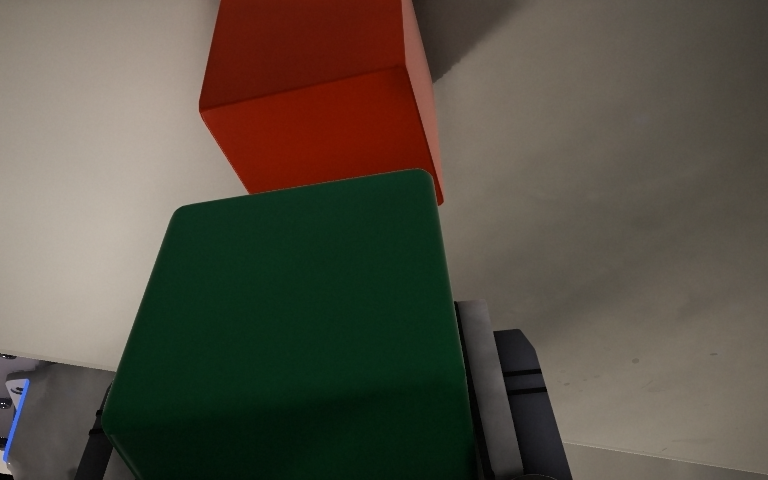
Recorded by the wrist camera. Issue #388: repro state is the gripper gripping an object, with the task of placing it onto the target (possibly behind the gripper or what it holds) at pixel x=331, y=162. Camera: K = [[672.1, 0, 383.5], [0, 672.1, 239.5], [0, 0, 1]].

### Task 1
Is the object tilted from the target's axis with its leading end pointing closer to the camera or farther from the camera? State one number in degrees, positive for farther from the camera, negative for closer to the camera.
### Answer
+14
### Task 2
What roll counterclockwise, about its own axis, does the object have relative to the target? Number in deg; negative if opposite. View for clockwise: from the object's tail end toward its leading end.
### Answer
-6
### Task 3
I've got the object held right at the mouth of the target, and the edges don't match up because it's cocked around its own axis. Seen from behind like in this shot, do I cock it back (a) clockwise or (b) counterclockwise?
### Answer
b
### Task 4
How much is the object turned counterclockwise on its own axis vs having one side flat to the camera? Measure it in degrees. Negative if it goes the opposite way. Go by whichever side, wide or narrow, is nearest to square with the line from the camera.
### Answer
+13
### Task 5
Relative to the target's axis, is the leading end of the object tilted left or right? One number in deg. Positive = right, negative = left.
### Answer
0
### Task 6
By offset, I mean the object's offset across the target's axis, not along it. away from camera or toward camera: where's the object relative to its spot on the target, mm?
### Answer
toward camera, 3.7 mm
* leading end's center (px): (327, 281)
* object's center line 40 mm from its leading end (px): (321, 446)
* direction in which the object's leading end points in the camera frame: [-0.04, -0.62, 0.78]
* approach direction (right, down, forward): [-0.02, -0.79, 0.61]
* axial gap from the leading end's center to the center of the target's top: 38.2 mm
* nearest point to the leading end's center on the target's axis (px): (326, 291)
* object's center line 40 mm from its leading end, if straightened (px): (320, 473)
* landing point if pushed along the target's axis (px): (332, 152)
